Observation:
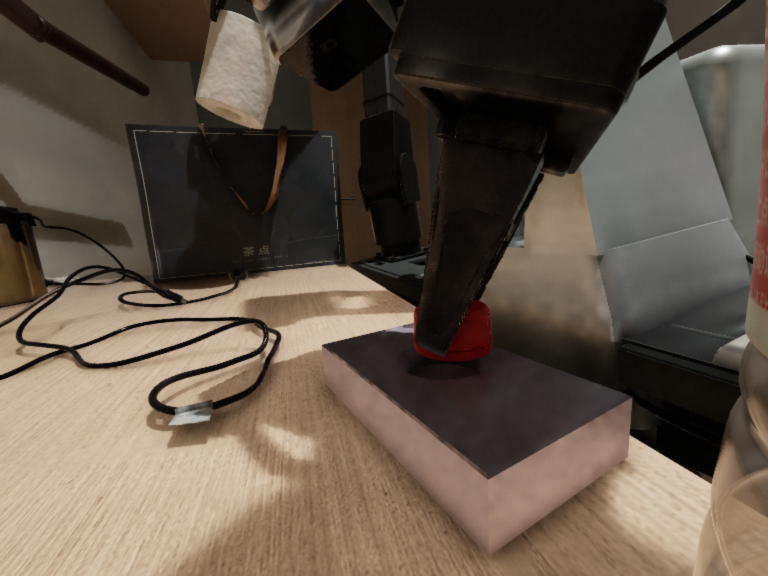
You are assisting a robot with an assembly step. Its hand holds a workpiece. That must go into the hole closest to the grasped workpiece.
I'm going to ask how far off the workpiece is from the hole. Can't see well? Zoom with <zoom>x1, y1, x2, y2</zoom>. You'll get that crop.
<zoom>380, 250, 580, 450</zoom>
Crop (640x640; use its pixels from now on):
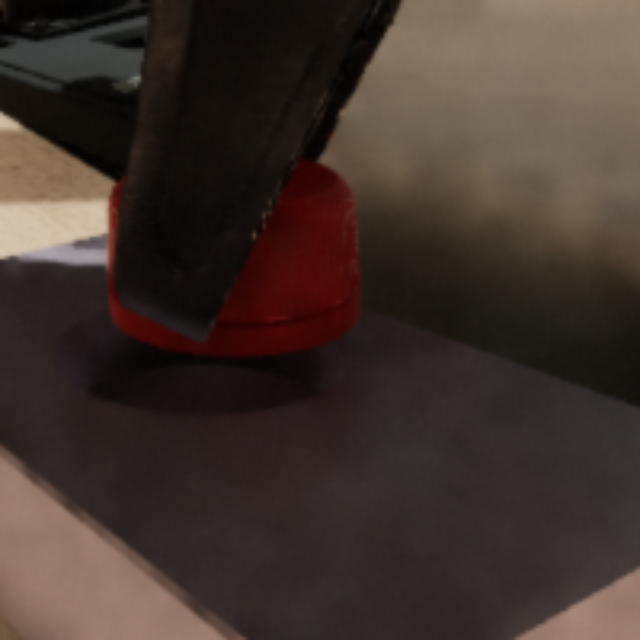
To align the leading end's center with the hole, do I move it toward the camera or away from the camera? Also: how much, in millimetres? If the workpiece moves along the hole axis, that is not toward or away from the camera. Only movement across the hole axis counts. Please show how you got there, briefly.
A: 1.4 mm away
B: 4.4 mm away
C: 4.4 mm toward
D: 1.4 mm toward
Leading end at [232, 308], hole at [199, 347]
Gap along the axis ≈ 3.5 mm
Pushed straight in, it lands at [233, 334]
Its miss has a component of 13.5 px away from the camera
Scale that way ≈ 3.1 px/mm
Offset = 13.5 / 3.1 = 4.4 mm
Answer: C
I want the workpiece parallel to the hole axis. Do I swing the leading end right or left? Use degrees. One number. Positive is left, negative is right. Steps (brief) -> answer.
Leading end at [232, 308]
10 mm back along its center line: [229, 231]
If it were straight, that would be at [230, 231]
The difference has a component of 0.2 px left
At about 8.18 px/mm, that's 0.2 / 8.18 = 0.0 mm
Its upper end leans asin(0.0 / 10) = 0° that way
Answer: 0
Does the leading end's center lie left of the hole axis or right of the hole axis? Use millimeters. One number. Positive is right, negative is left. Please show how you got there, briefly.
Leading end at [232, 308], hole at [199, 347]
Gap along the axis ≈ 3.5 mm
Pushed straight in, it lands at [233, 334]
Its miss has a component of 34.2 px right
Scale that way ≈ 8.11 px/mm
Offset = 34.2 / 8.11 = 4.2 mm
Answer: 4.2
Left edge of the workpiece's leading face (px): [110, 308]
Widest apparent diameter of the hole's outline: 301 px
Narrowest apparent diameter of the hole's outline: 117 px
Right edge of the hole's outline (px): [352, 348]
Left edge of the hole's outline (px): [53, 347]
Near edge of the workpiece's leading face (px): [235, 356]
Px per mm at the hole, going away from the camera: 3.2
